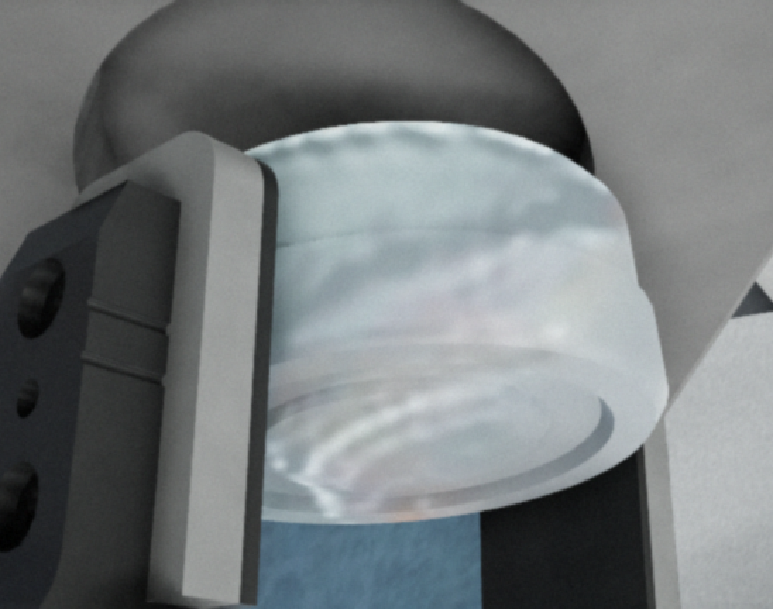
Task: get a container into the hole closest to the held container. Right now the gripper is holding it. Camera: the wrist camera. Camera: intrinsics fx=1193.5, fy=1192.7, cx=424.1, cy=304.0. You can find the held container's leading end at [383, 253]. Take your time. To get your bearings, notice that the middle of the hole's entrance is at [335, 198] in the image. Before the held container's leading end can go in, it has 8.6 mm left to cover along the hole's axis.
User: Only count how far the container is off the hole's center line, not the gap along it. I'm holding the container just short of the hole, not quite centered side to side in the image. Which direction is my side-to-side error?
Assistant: Rightward.
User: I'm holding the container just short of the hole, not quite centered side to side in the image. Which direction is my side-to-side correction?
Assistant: Leftward.
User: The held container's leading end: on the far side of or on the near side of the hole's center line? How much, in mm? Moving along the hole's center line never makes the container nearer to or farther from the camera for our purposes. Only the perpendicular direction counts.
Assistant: Near side, 0.7 mm
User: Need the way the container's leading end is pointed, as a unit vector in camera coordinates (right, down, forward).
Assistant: [-0.08, -0.89, 0.44]
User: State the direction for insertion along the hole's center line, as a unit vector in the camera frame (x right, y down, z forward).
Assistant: [0.03, -0.73, 0.69]
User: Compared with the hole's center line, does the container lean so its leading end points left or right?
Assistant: Left
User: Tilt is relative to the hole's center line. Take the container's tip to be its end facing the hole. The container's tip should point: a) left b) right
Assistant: b
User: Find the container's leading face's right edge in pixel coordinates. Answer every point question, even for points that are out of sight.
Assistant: [614, 247]
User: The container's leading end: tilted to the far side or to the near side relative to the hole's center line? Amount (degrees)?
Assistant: Near side, 17 degrees
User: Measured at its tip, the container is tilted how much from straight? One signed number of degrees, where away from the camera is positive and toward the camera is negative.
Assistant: -17°
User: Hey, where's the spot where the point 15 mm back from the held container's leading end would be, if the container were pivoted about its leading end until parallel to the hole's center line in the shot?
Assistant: [375, 360]
